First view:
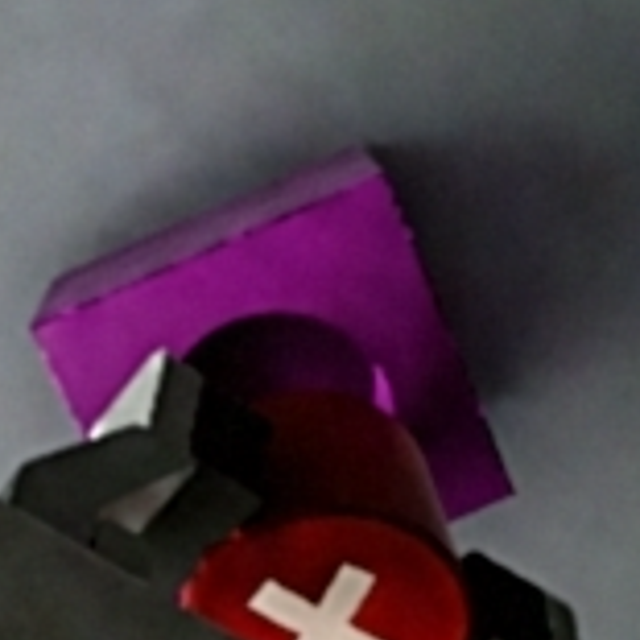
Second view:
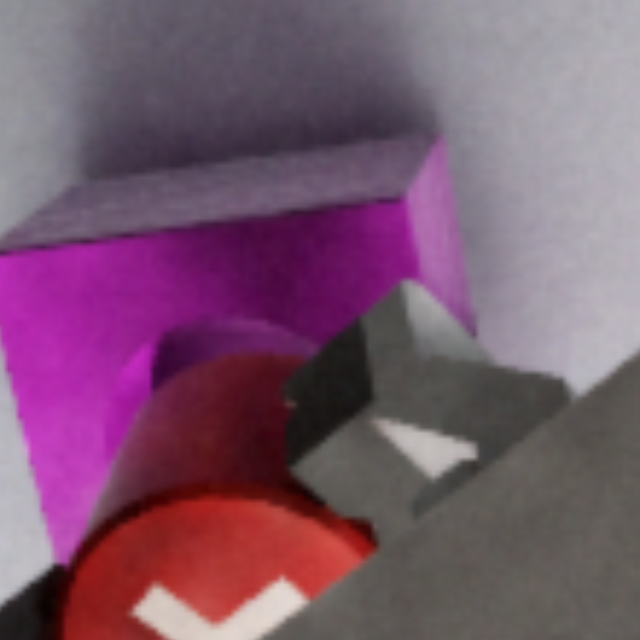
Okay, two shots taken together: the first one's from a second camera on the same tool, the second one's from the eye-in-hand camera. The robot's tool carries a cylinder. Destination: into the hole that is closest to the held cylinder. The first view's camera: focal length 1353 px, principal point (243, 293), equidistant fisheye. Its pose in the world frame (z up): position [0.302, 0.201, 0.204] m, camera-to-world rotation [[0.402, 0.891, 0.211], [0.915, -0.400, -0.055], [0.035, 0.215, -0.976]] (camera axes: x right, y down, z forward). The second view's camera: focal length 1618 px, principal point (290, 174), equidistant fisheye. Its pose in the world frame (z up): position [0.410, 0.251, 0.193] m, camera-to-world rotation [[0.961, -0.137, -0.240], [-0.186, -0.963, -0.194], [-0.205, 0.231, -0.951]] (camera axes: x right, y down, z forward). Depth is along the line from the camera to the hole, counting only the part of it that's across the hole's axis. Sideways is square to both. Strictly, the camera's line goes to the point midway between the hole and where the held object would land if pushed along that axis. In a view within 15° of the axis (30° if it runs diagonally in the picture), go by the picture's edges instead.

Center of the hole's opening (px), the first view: (276, 426)
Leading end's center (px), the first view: (308, 499)
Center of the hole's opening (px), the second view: (239, 451)
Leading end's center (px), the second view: (266, 488)
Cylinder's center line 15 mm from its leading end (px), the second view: (250, 559)
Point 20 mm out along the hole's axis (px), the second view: (193, 529)
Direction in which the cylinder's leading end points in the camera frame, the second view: [0.09, -0.26, 0.96]
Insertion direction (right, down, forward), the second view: [0.20, -0.23, 0.95]
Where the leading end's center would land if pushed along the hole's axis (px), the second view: (292, 439)
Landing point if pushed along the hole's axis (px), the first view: (300, 464)

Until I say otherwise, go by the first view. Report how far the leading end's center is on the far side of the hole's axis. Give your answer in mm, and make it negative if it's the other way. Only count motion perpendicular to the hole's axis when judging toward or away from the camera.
+5.9

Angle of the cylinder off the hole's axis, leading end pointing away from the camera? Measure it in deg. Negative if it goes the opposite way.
-7

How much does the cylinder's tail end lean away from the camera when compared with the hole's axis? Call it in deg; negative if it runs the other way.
+7
